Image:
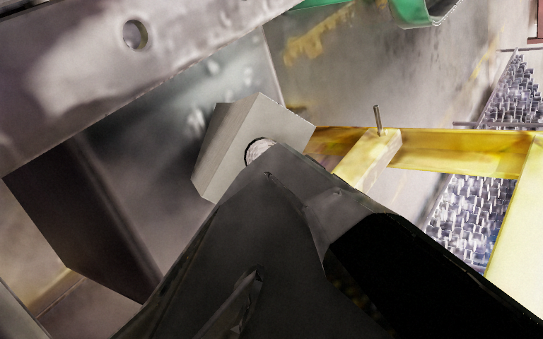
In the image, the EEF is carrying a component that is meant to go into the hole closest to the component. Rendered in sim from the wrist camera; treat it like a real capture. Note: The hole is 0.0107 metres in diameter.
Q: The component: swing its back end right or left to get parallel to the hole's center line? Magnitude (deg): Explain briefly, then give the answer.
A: Leading end at [264, 156]
10 mm back along its center line: [268, 167]
If it were straight, that would be at [274, 158]
The difference has a component of 5.5 px left
At about 4.1 px/mm, that's 5.5 / 4.1 = 1.3 mm
Its back end leans asin(1.3 / 10) = 7° that way, so its leading end points right
So: Right, 7 degrees
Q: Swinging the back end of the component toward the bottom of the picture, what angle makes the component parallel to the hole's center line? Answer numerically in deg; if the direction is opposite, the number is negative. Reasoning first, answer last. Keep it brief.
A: Leading end at [264, 156]
10 mm back along its center line: [268, 167]
If it were straight, that would be at [274, 158]
The difference has a component of 8.5 px toward the bottom of the picture
At about 4.22 px/mm, that's 8.5 / 4.22 = 2.0 mm
Its back end leans asin(2.0 / 10) = 12° that way, so its leading end points toward the top of the picture
So: -12
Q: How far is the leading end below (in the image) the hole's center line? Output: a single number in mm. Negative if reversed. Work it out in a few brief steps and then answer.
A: Leading end at [264, 156], hole at [263, 157]
Gap along the axis ≈ 2.4 mm
Pushed straight in, it lands at [262, 155]
Its miss has a component of 1.2 px toward the top of the picture
Scale that way ≈ 3.77 px/mm
Offset = 1.2 / 3.77 = 0.3 mm
So: -0.3
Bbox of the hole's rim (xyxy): [244, 136, 283, 177]
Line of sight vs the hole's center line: 14 degrees
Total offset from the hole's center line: 0.5 mm
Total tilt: 14 degrees
